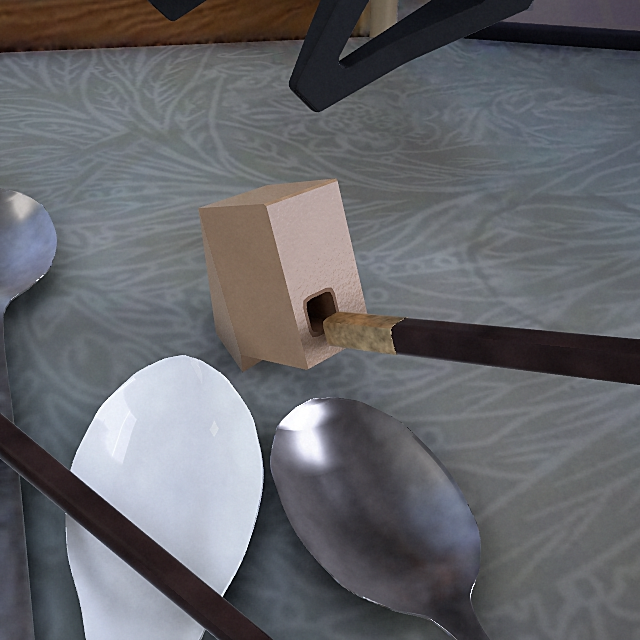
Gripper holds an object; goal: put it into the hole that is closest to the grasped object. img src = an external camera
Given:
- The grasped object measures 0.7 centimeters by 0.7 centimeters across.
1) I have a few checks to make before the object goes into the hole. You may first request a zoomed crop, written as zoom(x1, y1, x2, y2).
zoom(280, 220, 450, 390)
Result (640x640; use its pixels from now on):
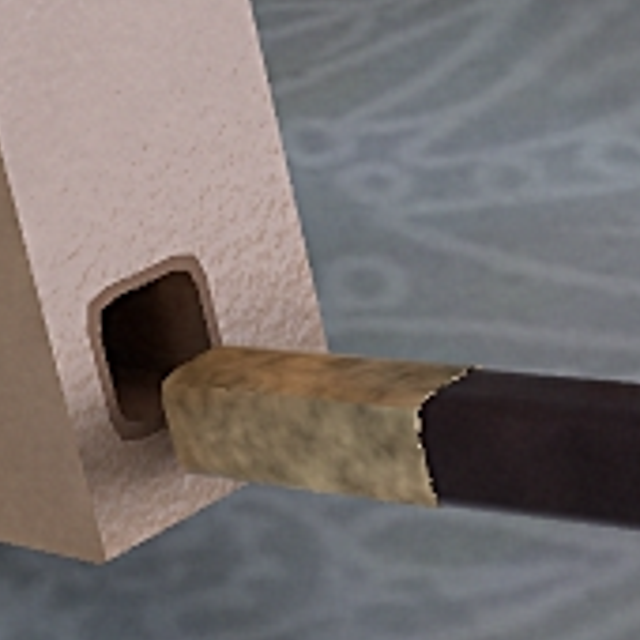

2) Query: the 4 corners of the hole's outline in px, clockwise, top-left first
[93, 308], [191, 260], [221, 384], [124, 434]

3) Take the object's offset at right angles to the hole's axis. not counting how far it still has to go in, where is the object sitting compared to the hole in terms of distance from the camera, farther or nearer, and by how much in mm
farther, 2 mm

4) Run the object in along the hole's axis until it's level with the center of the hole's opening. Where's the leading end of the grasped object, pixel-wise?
[178, 404]

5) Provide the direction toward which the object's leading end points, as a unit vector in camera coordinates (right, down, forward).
[-0.68, -0.07, 0.73]

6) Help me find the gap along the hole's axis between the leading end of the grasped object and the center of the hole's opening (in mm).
2 mm

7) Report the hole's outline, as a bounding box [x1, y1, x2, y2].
[93, 260, 221, 434]

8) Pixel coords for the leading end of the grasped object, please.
[196, 407]

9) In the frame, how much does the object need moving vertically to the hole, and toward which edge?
4 mm, toward the top edge

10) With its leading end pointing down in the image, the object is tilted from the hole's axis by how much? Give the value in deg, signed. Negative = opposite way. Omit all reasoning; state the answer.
2

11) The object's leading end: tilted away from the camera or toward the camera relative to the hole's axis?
Toward

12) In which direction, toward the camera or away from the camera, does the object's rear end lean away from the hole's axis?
Away

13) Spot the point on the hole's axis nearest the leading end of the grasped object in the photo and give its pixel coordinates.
[177, 349]

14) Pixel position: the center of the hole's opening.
[158, 346]
